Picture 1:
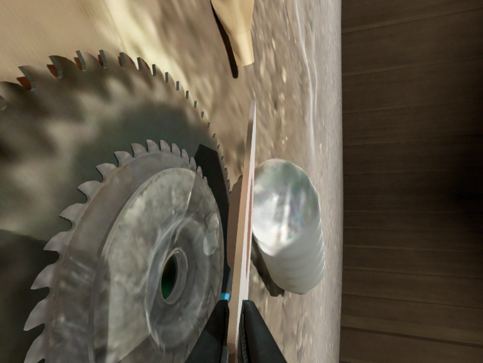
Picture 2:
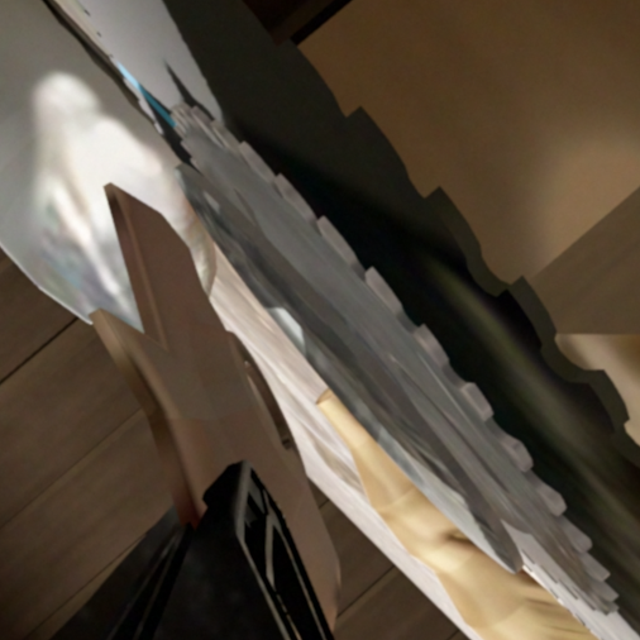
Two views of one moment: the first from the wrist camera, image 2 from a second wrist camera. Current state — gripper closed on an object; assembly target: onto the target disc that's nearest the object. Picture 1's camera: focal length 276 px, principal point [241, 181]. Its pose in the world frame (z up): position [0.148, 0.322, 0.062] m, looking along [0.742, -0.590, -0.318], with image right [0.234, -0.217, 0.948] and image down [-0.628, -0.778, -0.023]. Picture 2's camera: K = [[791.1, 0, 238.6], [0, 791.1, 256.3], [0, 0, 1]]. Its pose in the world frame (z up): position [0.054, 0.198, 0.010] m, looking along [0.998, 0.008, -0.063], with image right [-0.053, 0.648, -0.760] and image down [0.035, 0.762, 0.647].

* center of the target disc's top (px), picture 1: [184, 271]
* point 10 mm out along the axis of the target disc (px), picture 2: [297, 424]
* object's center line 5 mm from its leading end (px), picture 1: [242, 224]
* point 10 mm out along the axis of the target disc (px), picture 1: [206, 274]
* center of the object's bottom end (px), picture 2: [268, 406]
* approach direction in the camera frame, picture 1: [-0.95, 0.02, 0.32]
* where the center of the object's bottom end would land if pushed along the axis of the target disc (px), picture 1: [207, 223]
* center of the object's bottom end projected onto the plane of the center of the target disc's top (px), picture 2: [311, 369]
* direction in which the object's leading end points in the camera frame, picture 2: [0.88, -0.46, -0.09]
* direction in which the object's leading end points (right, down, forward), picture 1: [-1.00, -0.05, 0.07]
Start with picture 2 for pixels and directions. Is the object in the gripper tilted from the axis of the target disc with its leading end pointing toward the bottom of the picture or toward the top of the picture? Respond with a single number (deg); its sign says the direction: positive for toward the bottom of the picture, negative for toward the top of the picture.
14
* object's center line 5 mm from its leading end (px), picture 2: [248, 416]
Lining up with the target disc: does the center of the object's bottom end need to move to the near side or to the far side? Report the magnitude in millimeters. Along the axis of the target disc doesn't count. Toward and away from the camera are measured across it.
27.3 mm to the near side
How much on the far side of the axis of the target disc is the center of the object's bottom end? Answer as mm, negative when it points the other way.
27.3
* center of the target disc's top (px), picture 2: [336, 389]
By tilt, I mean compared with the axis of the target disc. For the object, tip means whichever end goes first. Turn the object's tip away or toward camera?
away
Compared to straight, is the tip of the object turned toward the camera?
Yes
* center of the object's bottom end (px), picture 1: [231, 224]
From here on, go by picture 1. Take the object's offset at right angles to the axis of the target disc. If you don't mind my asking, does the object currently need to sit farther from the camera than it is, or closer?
closer
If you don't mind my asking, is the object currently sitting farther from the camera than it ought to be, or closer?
farther
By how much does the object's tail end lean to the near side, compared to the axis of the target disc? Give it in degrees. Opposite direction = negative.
-15
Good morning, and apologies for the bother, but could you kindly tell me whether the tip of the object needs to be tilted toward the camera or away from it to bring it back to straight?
Away
